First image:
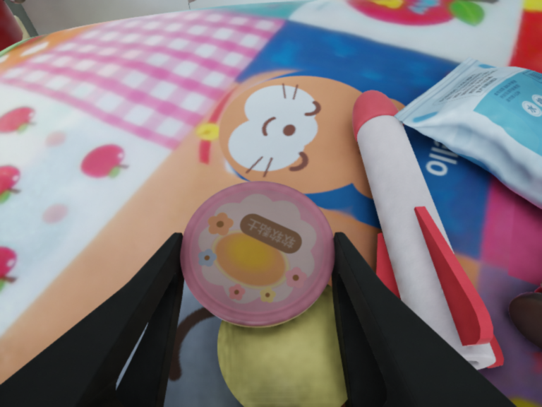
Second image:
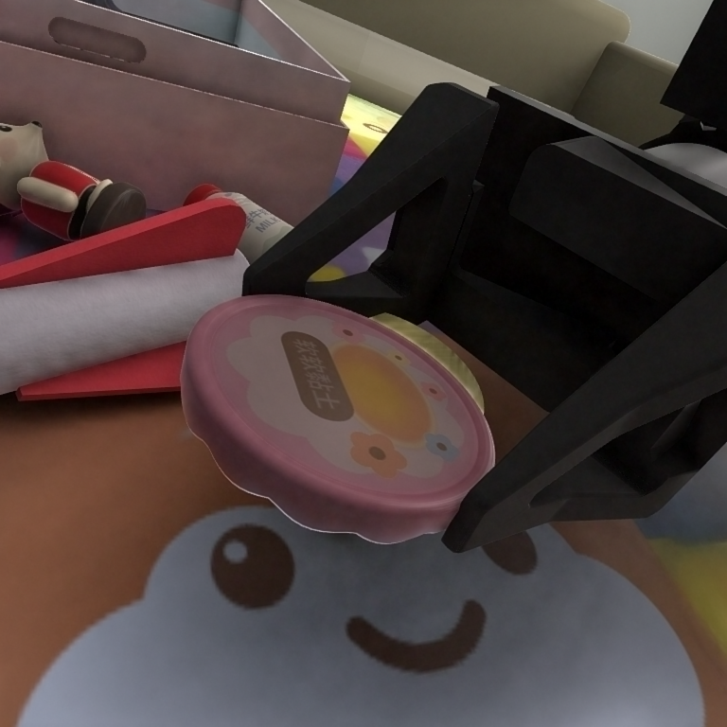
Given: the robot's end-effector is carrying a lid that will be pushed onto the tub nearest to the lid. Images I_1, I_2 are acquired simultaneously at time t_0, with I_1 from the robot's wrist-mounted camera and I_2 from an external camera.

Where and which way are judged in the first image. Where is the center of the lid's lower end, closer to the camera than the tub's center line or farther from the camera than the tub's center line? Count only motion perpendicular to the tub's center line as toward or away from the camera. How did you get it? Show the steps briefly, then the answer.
The first image: leading end at (258, 252), tub at (290, 339)
The second image: leading end at (335, 416), tub at (385, 368)
Let g be the gap along the axis, d the offset away from the first image's camera, and s the offset to the right in the first image
s ≈ -10.7 mm
In the first image it looks 30.3 mm out along the axis: 0.28 g + 0.95 d + 0.14 s = 30.3
In the second image it looks -12.1 mm out along the axis: 0.83 g - 0.5 d + 0.25 s = -12.1
Solving: g = 7.5 mm, d = 31.3 mm
Answer: Farther

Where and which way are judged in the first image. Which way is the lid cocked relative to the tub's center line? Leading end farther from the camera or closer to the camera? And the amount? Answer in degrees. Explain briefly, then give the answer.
Leading end at (258, 252)
10 mm back along its center line: (257, 242)
If it were straight, that would be at (257, 239)
The difference has a component of 2.7 px closer to the camera
At about 2.32 px/mm, that's 2.7 / 2.32 = 1.2 mm
Its top leans asin(1.2 / 10) = 7° that way, so its leading end points farther from the camera
Answer: Farther, 7°

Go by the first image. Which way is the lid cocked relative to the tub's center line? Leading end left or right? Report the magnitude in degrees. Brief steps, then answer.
Leading end at (258, 252)
10 mm back along its center line: (257, 242)
If it were straight, that would be at (257, 239)
The difference has a component of 0.2 px right
At about 2.71 px/mm, that's 0.2 / 2.71 = 0.1 mm
Its top leans asin(0.1 / 10) = 1° that way, so its leading end points left
Answer: Left, 1°

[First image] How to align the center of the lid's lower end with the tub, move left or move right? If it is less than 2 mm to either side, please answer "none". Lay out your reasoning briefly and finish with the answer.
Leading end at (258, 252), tub at (290, 339)
Gap along the axis ≈ 7.4 mm
Pushed straight on, it lands at (259, 261)
Its miss has a component of 27.9 px left
Scale that way ≈ 2.61 px/mm
Offset = 27.9 / 2.61 = 10.7 mm
Answer: Right
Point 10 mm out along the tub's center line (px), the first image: (290, 330)
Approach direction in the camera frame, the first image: [0.02, 0.61, 0.79]
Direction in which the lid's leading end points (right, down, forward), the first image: [0.01, 0.51, 0.86]
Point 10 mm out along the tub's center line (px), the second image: (401, 335)
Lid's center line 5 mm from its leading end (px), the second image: (345, 396)
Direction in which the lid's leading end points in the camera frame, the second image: [-0.40, 0.78, 0.48]
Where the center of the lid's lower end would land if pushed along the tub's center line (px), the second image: (323, 443)

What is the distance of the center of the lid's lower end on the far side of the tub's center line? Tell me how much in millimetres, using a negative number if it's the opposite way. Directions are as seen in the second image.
-32.5

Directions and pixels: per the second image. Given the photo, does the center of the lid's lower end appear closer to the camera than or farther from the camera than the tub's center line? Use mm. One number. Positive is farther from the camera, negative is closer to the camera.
-32.5

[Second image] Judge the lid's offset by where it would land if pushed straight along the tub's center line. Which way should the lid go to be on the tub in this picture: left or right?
right

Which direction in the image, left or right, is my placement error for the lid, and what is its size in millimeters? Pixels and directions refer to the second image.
Left, 5.4 mm
